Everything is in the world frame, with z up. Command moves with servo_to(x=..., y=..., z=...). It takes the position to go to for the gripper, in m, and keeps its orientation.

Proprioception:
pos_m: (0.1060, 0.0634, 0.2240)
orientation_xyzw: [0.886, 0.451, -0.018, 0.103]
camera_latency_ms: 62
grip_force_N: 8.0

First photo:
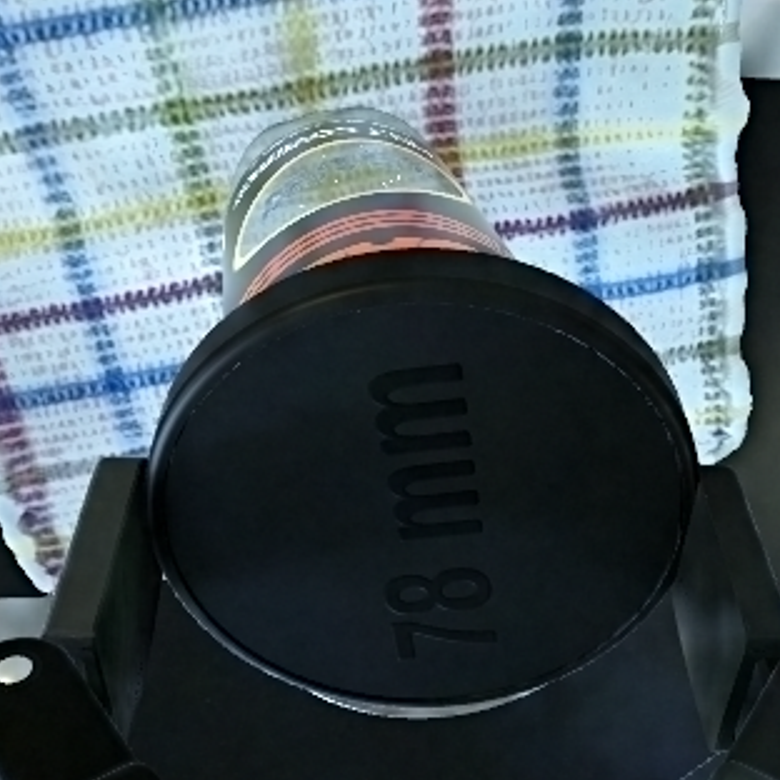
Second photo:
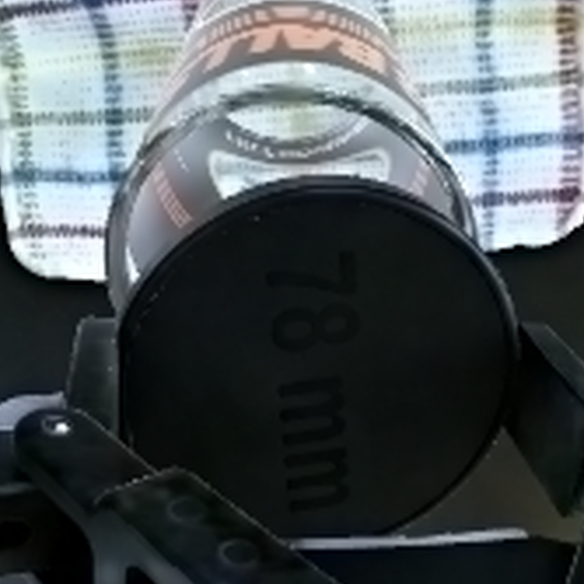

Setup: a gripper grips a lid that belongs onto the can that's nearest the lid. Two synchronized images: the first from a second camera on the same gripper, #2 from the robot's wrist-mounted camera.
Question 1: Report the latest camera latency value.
62 ms

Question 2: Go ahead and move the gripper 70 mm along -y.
servo_to(x=0.1060, y=-0.0066, z=0.2240)
